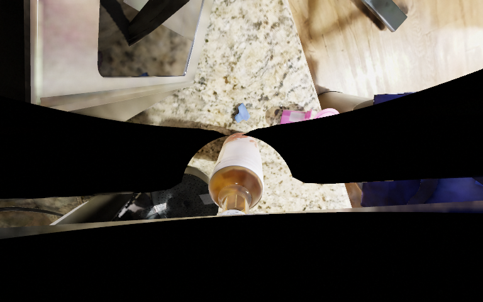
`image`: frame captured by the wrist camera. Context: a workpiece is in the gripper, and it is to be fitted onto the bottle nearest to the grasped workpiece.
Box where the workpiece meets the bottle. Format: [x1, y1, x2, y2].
[180, 170, 280, 270]
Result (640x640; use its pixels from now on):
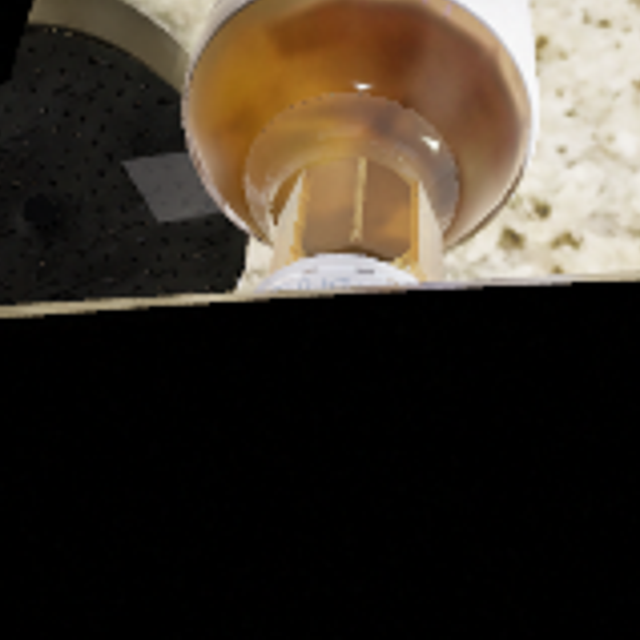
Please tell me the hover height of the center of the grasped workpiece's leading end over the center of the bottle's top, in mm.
15.5 mm
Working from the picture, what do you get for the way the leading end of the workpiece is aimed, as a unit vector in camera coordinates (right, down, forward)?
[0.03, -0.26, 0.97]
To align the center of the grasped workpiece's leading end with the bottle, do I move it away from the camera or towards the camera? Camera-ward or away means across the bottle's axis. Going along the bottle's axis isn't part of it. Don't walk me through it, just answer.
Away
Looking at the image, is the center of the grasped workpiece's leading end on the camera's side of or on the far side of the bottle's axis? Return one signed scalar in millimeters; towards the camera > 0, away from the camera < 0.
4.5
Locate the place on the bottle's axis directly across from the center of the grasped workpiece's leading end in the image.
[345, 384]
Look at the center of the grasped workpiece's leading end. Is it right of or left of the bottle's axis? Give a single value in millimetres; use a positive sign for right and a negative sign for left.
-0.5
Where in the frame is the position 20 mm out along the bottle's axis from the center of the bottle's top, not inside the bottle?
[343, 408]
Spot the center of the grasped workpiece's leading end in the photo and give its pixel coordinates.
[343, 356]
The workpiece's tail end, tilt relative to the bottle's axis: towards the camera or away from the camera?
Towards
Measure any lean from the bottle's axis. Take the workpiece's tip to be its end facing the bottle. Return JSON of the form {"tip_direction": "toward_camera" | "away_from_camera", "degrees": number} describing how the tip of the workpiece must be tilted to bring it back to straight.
{"tip_direction": "toward_camera", "degrees": 4}
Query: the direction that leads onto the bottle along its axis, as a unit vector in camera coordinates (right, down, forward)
[0.03, -0.33, 0.94]
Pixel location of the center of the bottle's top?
[352, 312]
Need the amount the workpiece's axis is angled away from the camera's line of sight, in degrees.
34°
